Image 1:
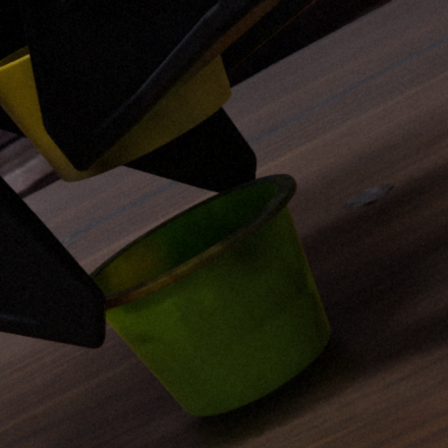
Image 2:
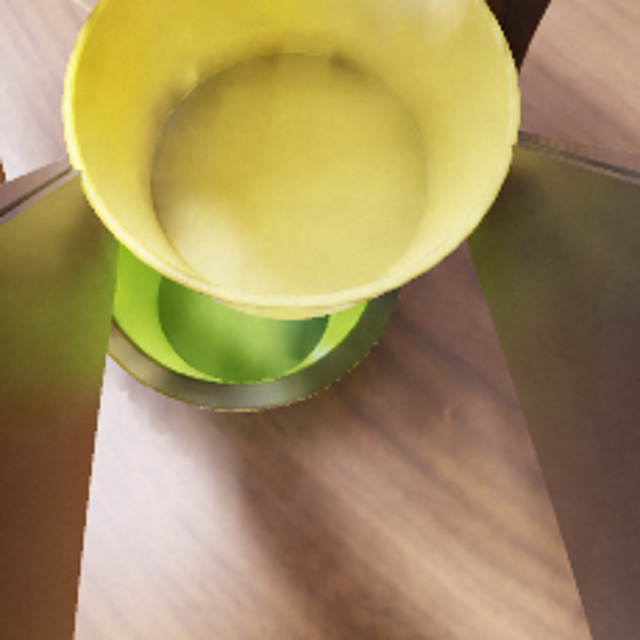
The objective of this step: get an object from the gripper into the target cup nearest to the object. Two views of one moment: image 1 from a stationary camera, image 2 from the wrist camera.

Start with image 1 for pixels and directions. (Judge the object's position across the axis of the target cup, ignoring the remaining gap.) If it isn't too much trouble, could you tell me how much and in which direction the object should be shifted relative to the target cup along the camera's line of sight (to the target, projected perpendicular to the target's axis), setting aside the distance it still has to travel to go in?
7.6 mm toward the camera
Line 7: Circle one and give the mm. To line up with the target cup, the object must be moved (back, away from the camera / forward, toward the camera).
Forward, toward the camera, 7.6 mm
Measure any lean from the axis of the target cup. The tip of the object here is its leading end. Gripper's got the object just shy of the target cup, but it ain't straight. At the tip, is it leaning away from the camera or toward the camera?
Away
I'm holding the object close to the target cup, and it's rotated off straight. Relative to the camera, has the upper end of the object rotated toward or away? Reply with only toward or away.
toward
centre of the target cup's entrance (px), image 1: (181, 236)
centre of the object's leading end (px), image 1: (147, 135)
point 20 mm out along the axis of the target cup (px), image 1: (136, 158)
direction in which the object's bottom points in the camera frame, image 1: [0.43, 0.84, 0.34]
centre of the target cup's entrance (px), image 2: (236, 245)
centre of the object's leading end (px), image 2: (290, 175)
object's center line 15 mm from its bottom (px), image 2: (290, 130)
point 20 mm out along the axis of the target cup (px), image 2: (230, 198)
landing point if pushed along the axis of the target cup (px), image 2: (287, 230)
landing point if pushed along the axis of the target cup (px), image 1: (196, 221)
